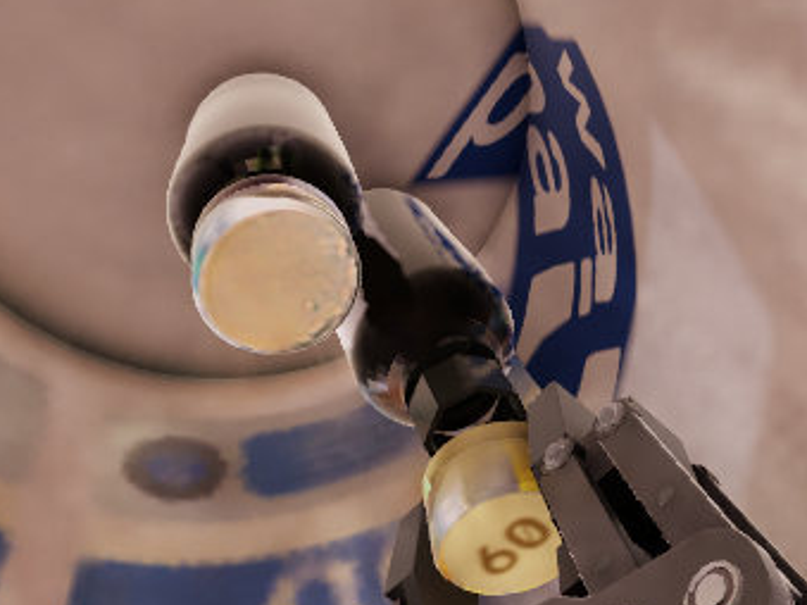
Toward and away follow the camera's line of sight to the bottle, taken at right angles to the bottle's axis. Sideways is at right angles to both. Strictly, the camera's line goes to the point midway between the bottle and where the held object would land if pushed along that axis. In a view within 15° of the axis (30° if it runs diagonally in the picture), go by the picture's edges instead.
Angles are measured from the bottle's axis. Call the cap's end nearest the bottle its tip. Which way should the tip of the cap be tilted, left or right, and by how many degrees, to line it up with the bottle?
Left, 12 degrees
